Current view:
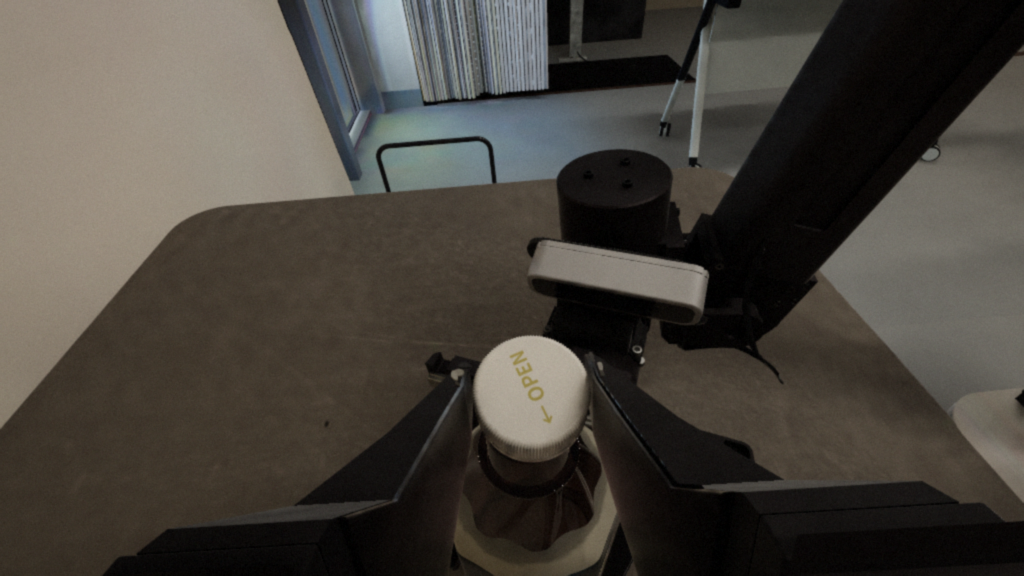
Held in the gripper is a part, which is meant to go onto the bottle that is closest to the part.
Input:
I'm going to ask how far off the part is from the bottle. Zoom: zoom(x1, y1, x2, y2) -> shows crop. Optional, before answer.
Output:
zoom(440, 320, 620, 500)
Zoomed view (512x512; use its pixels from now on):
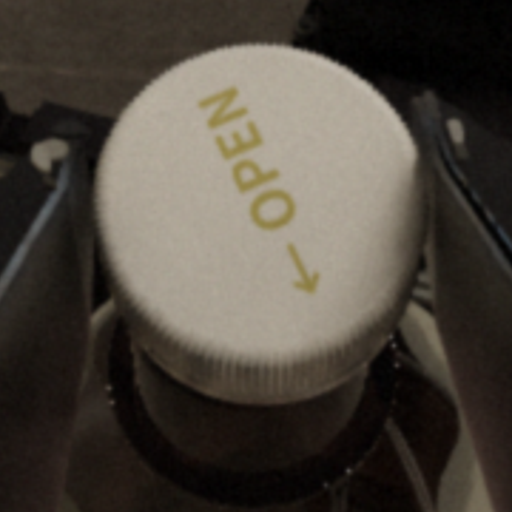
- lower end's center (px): [260, 245]
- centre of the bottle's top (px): [246, 291]
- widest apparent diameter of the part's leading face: 306 px
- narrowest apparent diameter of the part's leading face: 300 px
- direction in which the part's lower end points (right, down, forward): [0.05, 0.54, 0.84]
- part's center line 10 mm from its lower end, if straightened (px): [257, 185]
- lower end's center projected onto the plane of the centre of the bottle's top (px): [261, 274]

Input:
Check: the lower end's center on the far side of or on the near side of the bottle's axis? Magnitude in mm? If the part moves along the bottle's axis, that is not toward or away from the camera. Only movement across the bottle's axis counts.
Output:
far side, 1.8 mm

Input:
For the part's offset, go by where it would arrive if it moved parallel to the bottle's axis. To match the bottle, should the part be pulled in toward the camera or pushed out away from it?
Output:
Pulled in

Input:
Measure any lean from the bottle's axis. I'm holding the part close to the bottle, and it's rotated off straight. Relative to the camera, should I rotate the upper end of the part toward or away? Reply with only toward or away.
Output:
away

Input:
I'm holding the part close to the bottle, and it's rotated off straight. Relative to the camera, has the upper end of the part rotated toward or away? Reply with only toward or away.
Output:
toward
